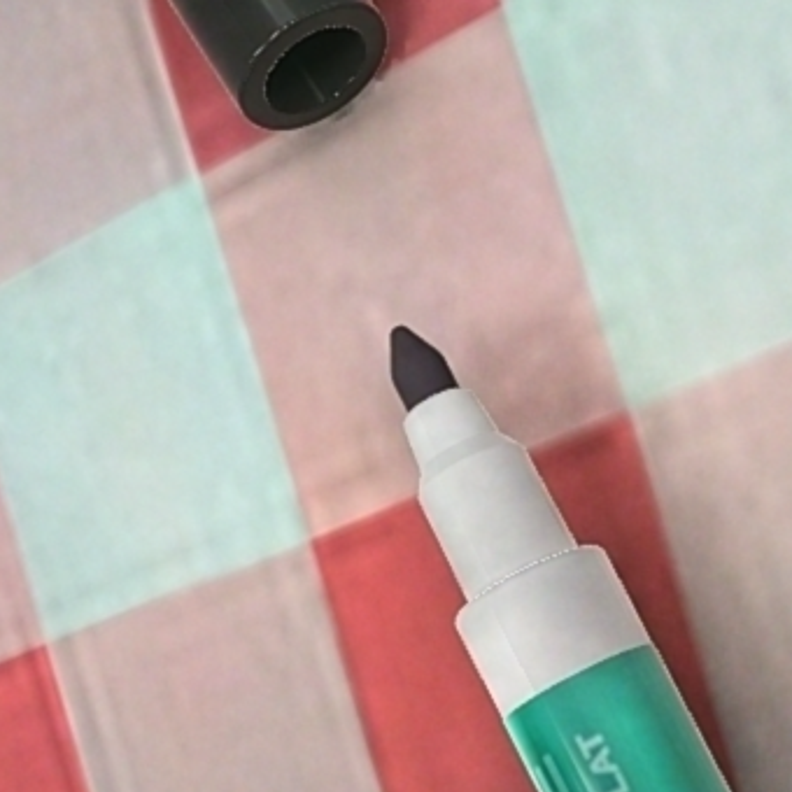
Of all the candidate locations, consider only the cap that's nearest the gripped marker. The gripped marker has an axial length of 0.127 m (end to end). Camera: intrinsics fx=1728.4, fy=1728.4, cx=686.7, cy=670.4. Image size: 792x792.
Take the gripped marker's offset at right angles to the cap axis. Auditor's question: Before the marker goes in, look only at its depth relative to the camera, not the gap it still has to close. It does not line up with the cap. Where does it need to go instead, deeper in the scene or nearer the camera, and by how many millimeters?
Deeper in the scene, 5.4 mm
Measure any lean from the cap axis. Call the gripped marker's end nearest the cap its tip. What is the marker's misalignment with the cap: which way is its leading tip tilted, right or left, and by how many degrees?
Right, 7 degrees
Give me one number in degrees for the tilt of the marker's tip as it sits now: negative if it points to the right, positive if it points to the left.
-7°
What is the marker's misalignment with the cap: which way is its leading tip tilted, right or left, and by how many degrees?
Right, 7 degrees
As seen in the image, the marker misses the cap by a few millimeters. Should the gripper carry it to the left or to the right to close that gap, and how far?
To the right, 7.5 mm
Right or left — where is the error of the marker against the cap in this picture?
Left
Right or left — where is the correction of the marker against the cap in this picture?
Right
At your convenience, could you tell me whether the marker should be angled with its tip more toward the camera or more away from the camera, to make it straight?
Away
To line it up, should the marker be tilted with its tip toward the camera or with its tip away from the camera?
Tilt it 4° with its tip away from the camera.
